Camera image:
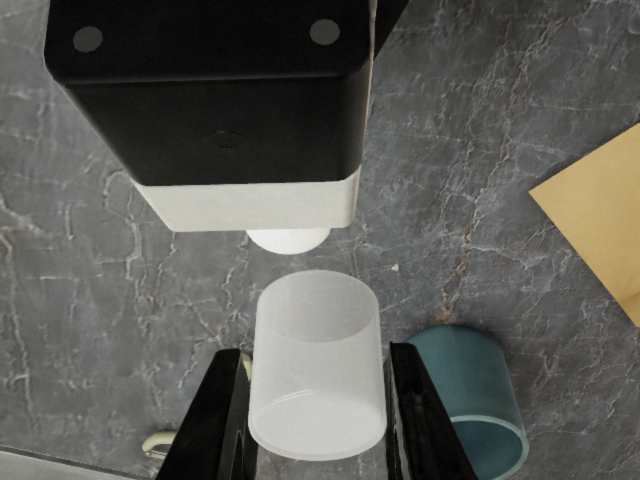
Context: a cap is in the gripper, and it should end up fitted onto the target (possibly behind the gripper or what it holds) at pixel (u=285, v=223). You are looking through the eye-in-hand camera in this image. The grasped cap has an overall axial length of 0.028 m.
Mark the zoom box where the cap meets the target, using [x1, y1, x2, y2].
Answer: [110, 90, 500, 480]
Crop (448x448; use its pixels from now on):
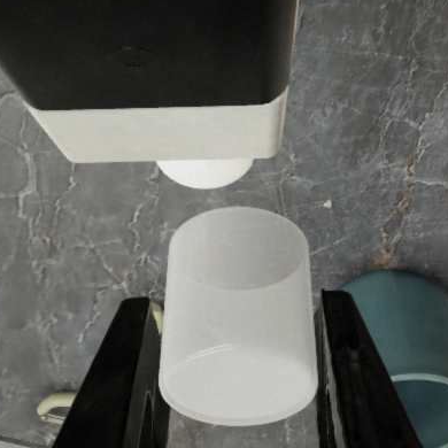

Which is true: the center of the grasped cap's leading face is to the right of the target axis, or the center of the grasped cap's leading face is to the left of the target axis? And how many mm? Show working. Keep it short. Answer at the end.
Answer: Leading end at (238, 251), target at (201, 153)
Gap along the axis ≈ 30.2 mm
Pushed straight on, it lands at (239, 153)
Its miss has a component of 38.5 px right
Scale that way ≈ 4.64 px/mm
Offset = 38.5 / 4.64 = 8.3 mm
Answer: 8.3 mm right

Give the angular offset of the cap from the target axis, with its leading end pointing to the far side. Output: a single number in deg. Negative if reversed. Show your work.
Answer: Leading end at (238, 251)
20 mm back along its center line: (238, 348)
If it were straight, that would be at (238, 338)
The difference has a component of 10.8 px to the far side
At about 3.94 px/mm, that's 10.8 / 3.94 = 2.7 mm
Its rear end leans asin(2.7 / 20) = 8° that way, so its leading end points to the near side
Answer: -8

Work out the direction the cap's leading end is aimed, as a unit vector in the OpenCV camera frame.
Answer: [0.00, -0.72, 0.69]

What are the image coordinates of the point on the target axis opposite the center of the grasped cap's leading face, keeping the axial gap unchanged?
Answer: (193, 252)
